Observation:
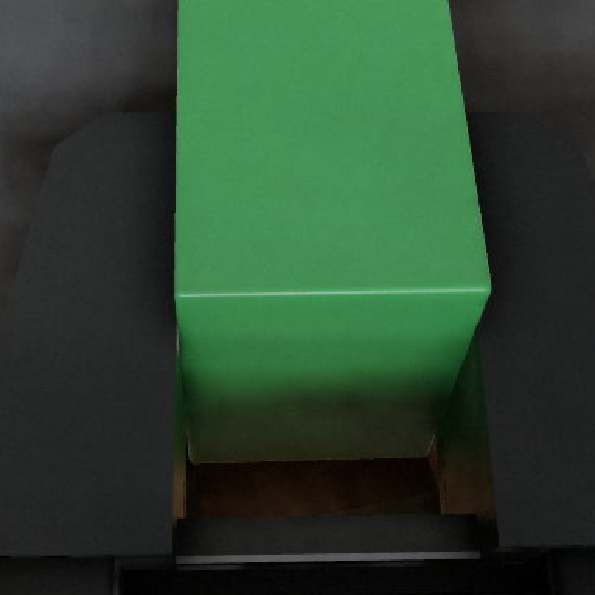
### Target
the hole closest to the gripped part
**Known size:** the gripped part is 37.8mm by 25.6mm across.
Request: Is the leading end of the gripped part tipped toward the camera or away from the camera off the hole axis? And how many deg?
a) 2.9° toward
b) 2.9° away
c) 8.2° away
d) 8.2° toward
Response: c
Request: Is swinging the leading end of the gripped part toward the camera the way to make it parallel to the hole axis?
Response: yes
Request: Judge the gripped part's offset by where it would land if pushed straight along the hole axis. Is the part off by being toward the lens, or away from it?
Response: Away from the lens, 2.4 mm.
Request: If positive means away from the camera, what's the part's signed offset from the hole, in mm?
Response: +2.4 mm
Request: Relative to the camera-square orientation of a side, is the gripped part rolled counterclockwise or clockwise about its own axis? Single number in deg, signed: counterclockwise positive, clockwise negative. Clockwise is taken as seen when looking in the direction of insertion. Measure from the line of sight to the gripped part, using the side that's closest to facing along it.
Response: 7.9
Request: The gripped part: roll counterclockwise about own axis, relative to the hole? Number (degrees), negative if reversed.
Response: -11.2
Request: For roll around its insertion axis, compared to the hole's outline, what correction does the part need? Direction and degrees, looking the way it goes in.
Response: Counterclockwise 11.2°
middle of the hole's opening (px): (297, 347)
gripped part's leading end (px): (301, 302)
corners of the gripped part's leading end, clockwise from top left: (190, 167), (395, 164), (428, 458), (189, 464)
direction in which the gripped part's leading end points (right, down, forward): [-0.04, 0.56, 0.83]
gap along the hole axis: 5.7 mm
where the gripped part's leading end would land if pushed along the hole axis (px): (298, 330)
